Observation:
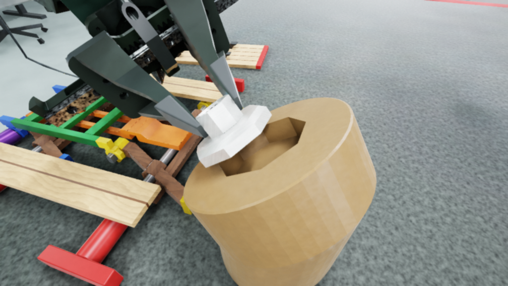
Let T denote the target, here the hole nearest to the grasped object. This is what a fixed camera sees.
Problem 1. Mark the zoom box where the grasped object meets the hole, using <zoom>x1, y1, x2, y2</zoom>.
<zoom>170, 70, 350, 250</zoom>
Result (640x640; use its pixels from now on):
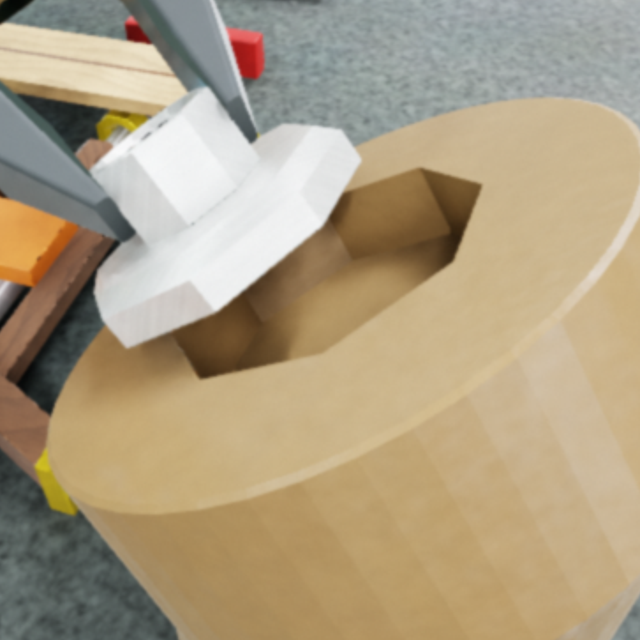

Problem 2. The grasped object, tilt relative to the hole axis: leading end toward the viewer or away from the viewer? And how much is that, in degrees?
toward, 2.9°

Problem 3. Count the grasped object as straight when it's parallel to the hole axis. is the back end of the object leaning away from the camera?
yes

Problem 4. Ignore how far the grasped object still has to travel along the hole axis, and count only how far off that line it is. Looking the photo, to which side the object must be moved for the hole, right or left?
Right

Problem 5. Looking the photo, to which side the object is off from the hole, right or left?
Left

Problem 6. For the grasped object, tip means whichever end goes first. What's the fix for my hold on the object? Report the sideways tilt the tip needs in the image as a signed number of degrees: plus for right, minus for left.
-5.8°

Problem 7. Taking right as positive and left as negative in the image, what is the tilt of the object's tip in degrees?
5.8°

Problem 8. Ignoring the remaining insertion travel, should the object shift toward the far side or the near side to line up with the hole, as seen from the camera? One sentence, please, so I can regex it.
It should shift toward the near side.

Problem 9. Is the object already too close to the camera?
No
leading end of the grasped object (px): [234, 243]
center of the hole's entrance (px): [320, 262]
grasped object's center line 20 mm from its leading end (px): [158, 145]
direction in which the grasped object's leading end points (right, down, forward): [0.57, 0.76, 0.31]
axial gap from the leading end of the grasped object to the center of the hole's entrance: 7 mm
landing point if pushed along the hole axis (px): [254, 277]
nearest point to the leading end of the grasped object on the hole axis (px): [299, 226]
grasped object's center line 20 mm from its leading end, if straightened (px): [169, 138]
